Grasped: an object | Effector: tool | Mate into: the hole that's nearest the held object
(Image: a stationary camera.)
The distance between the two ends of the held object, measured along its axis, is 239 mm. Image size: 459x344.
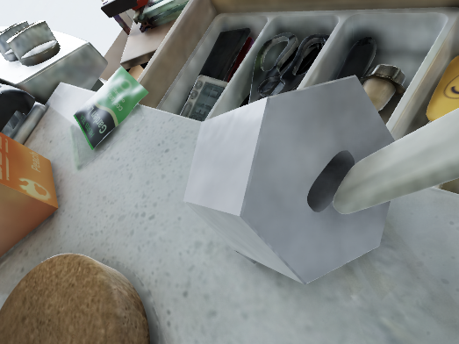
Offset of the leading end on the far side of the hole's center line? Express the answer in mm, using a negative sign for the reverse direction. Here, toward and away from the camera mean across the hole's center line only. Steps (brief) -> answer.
Leading end at (347,189), hole at (331,180)
Gap along the axis ≈ 7.5 mm
Pushed straight in, it lands at (324,188)
Its miss has a component of 6.4 px to the near side
Scale that way ≈ 2.58 px/mm
Offset = 6.4 / 2.58 = 2.5 mm
So: -2.5
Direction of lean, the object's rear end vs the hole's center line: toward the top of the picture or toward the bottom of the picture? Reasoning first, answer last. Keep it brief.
Leading end at (347,189)
10 mm back along its center line: (377,176)
If it were straight, that would be at (384,192)
The difference has a component of 15.6 px toward the top of the picture
At about 4.29 px/mm, that's 15.6 / 4.29 = 3.6 mm
Its rear end leans asin(3.6 / 10) = 21° that way, so its leading end points toward the bottom of the picture
So: up
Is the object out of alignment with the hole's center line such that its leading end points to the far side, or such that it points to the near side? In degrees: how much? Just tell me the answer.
11° to the far side
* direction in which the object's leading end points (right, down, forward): [-0.18, 0.27, 0.95]
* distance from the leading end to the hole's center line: 3.3 mm
